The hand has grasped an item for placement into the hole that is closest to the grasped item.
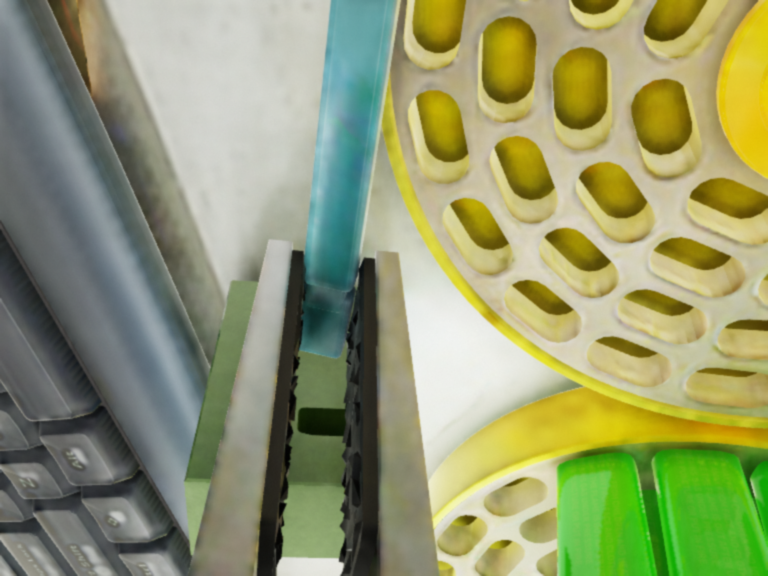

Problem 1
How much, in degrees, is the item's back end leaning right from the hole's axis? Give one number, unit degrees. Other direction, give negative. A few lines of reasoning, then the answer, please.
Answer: Leading end at (317, 348)
50 mm back along its center line: (353, 87)
If it were straight, that would be at (332, 86)
The difference has a component of 21.0 px right
At about 6.8 px/mm, that's 21.0 / 6.8 = 3.1 mm
Its back end leans asin(3.1 / 50) = 4° that way, so its leading end points left
Answer: 4
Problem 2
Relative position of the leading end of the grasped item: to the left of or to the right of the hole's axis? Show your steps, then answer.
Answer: Leading end at (317, 348), hole at (328, 421)
Gap along the axis ≈ 19.2 mm
Pushed straight in, it lands at (313, 421)
Its miss has a component of 14.4 px left
Scale that way ≈ 4.99 px/mm
Offset = 14.4 / 4.99 = 2.9 mm
Answer: Left
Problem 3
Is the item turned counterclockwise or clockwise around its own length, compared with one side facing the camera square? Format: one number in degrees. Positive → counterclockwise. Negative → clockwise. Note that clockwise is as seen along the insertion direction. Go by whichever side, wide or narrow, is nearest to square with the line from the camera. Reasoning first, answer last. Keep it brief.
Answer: Across its leading end, its midline runs from (292, 342) to (342, 354)
Square to the camera, that would run from (292, 344) to (343, 351)
So it's rolled about 10° clockwise
Answer: -10
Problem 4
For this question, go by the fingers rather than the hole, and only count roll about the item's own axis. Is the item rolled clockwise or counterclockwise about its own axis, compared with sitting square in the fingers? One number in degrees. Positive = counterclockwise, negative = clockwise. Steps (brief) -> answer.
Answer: Across its leading end, its midline runs from (292, 342) to (342, 354)
Square in the fingers, that would run from (291, 345) to (343, 350)
So it's rolled about 12° clockwise
Answer: -12
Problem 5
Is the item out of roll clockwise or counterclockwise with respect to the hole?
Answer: Clockwise
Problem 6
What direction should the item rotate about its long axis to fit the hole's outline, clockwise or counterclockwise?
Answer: Counterclockwise
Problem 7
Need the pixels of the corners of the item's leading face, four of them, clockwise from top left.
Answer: (296, 334), (345, 346), (339, 362), (289, 350)
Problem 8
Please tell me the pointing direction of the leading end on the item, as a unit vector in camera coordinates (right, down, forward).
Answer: [-0.16, 0.82, 0.55]
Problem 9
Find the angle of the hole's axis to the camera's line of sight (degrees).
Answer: 45°
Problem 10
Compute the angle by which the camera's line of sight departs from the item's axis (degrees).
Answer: 51°
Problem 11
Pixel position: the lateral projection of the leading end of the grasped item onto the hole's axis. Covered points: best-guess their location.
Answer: (333, 348)
